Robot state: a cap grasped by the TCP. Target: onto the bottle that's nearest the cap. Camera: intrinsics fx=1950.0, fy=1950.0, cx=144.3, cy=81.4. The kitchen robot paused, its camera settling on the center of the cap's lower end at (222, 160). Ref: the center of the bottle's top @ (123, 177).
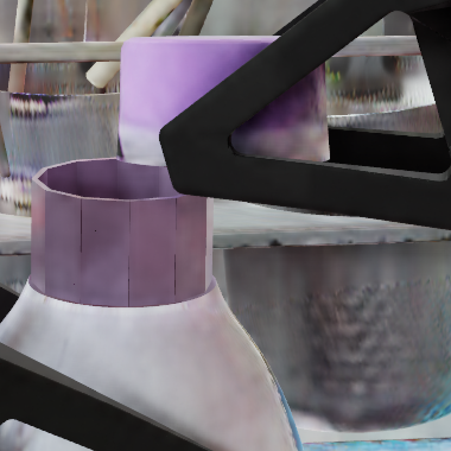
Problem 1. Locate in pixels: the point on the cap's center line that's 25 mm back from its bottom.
(222, 51)
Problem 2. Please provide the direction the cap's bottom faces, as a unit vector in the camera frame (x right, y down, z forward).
[0.00, 1.00, 0.04]
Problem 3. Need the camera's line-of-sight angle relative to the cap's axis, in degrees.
85°
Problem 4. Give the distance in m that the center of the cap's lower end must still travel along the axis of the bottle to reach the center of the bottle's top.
0.0062 m
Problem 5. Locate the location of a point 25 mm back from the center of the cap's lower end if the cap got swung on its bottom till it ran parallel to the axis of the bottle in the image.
(224, 53)
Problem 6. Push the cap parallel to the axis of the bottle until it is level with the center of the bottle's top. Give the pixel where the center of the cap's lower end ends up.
(222, 186)
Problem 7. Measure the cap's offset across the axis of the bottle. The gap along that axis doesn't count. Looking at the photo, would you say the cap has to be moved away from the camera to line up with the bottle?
Yes
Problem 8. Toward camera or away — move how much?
6.9 mm away from the camera.
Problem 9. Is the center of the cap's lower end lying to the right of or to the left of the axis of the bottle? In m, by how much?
right, 0.0230 m
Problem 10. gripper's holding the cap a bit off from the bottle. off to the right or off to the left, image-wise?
to the right
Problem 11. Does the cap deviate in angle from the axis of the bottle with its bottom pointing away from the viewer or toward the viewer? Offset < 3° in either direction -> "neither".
toward
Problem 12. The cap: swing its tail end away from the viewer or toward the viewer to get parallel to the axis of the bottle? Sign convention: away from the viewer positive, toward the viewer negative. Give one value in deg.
-9
